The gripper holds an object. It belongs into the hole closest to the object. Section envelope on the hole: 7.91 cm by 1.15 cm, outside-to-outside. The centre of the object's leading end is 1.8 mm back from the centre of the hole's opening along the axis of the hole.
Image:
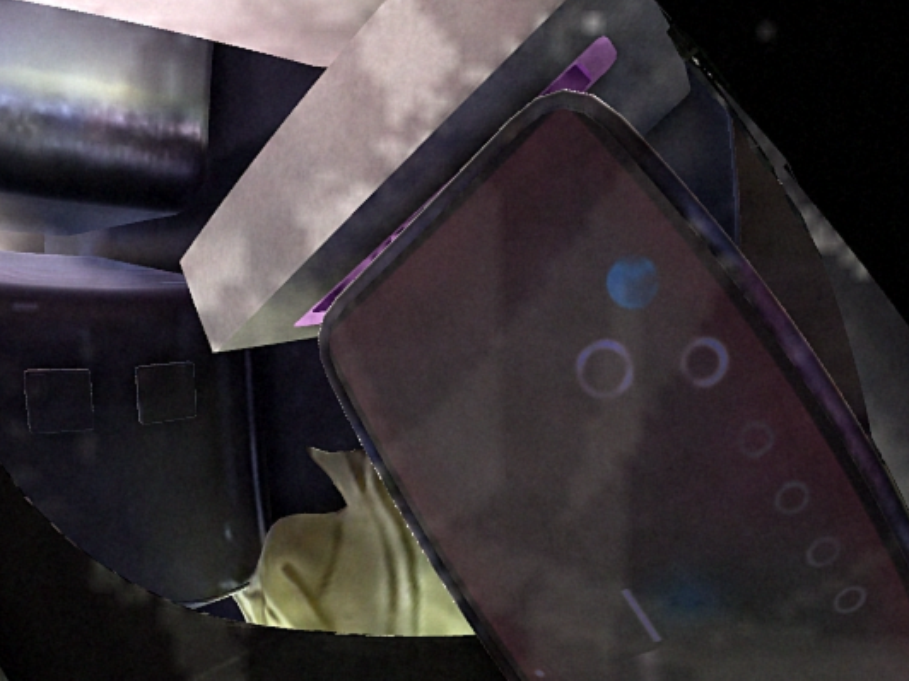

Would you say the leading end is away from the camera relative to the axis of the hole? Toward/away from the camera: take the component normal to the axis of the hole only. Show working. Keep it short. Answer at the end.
Leading end at (426, 217), hole at (440, 207)
Gap along the axis ≈ 1.8 mm
Pushed straight in, it lands at (422, 210)
Its miss has a component of 8.2 px toward the camera
Scale that way ≈ 1.9 px/mm
Offset = 8.2 / 1.9 = 4.3 mm
Final answer: no

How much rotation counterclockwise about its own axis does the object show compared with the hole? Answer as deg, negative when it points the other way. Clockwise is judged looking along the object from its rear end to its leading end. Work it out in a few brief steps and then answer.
Across its leading end, its midline runs from (332, 311) to (546, 94)
Matched to the hole, that would run from (330, 311) to (548, 95)
So it's rolled about 1° counterclockwise
Final answer: 1

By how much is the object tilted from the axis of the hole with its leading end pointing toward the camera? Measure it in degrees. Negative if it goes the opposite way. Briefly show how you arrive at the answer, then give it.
If it were straight, the object would be seen about 68° from end-on
It's seen about 65° from end-on
Its rear end leans 68 - 65 = 3° toward the camera, so its leading end points away from the camera
Final answer: -3

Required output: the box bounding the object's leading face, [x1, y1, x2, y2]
[316, 86, 556, 312]

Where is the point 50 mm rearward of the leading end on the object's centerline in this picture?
(575, 443)

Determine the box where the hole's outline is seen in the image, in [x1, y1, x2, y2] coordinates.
[309, 60, 595, 313]

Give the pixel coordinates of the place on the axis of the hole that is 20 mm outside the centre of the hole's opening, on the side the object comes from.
(494, 289)

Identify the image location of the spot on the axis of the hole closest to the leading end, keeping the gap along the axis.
(445, 214)

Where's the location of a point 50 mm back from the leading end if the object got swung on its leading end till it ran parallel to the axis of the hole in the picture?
(571, 443)
